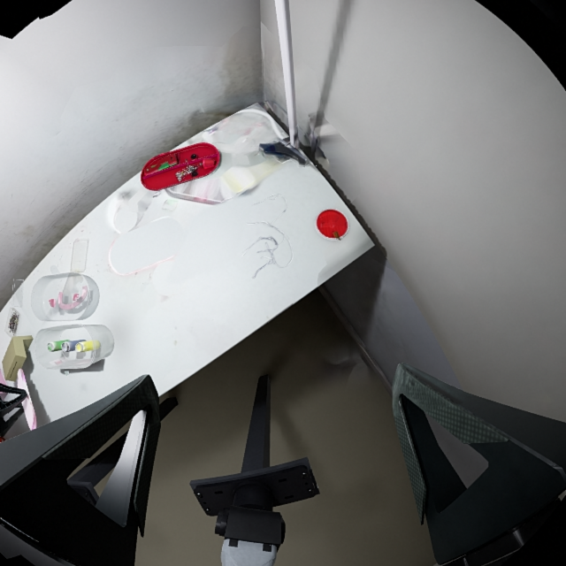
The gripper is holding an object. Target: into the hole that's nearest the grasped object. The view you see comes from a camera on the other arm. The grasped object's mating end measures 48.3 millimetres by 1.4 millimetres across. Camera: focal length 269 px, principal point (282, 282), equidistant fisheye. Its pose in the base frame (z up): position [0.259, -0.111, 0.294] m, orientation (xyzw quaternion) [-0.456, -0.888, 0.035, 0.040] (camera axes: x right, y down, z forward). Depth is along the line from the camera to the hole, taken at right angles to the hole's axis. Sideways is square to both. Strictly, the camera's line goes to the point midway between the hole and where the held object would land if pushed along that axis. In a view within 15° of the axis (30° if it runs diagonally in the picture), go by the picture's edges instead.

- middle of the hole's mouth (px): (13, 369)
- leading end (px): (18, 371)
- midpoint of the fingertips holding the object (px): (24, 399)
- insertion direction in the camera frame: [-0.72, -0.57, 0.40]
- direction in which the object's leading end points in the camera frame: [-0.71, -0.58, 0.40]
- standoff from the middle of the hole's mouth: 2.8 mm
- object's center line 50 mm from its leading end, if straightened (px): (23, 392)

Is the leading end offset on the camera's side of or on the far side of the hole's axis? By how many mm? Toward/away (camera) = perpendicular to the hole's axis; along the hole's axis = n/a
Hard to tell from this view: somewhere between 2.0 mm to the camera's side and 11.0 mm to the far side. A closer look or another angle would help.

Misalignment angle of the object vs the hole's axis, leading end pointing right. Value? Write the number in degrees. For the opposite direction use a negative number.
0

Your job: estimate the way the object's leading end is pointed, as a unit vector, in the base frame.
[-0.10, -0.92, -0.37]

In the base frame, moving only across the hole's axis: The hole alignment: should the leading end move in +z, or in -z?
+z

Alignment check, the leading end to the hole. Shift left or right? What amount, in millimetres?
Unclear from this view: somewhere between 19.0 mm left and 9.0 mm left. I'd look again from closer, or from another side.

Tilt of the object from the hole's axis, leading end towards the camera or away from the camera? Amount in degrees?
towards, 1°

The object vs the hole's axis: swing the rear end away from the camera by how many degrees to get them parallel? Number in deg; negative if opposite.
-1

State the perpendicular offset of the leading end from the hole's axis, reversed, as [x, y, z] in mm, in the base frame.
[1.0, -4.2, 10.2]

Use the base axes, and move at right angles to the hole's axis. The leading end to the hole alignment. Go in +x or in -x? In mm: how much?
Hard to tell from this view: probably between 6.0 mm -x and 7.0 mm +x. A closer look or another angle would help.

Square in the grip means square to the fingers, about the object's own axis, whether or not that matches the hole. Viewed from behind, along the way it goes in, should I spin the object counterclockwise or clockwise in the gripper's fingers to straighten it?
counterclockwise

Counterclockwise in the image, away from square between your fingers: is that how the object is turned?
No
